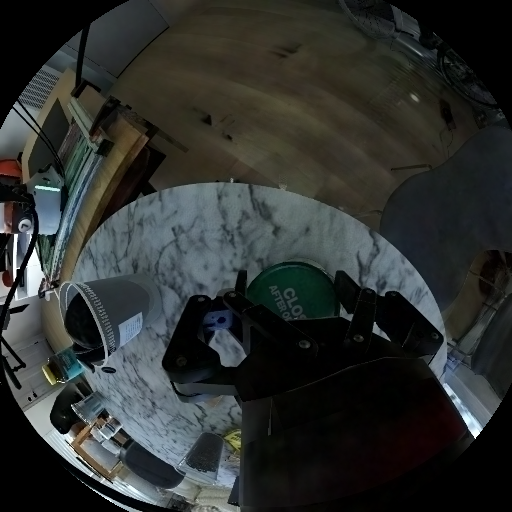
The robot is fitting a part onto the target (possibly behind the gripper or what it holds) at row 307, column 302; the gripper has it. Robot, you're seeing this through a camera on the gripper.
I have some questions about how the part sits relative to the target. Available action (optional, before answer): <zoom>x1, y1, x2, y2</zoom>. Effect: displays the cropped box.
<zoom>200, 200, 400, 400</zoom>
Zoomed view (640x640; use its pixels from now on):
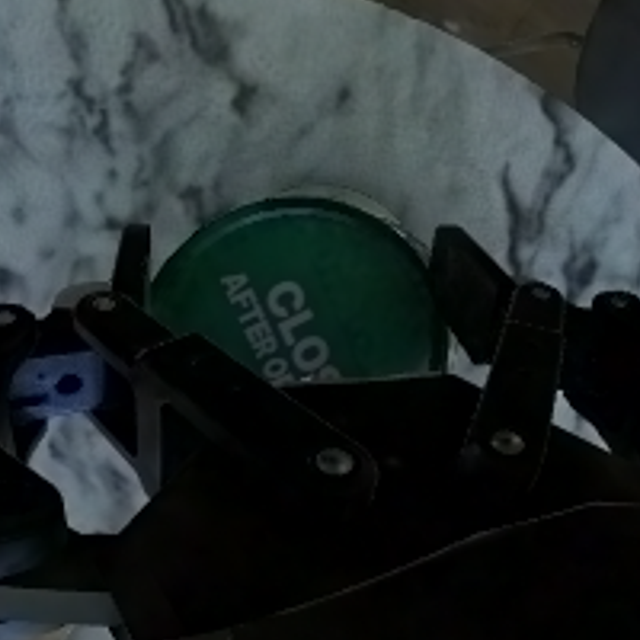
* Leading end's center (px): [292, 357]
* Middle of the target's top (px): [326, 344]
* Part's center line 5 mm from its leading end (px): [295, 361]
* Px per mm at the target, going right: 3.2
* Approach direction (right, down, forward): [0.18, -0.12, 0.98]

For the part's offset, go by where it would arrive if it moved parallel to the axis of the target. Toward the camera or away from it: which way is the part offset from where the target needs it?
Toward

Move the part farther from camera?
Yes

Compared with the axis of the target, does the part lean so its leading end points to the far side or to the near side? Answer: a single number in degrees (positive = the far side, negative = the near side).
9

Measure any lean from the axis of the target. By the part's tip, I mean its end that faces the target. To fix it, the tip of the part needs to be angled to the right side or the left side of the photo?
It needs to be angled to the right side.

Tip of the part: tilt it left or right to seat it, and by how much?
Right by 12°
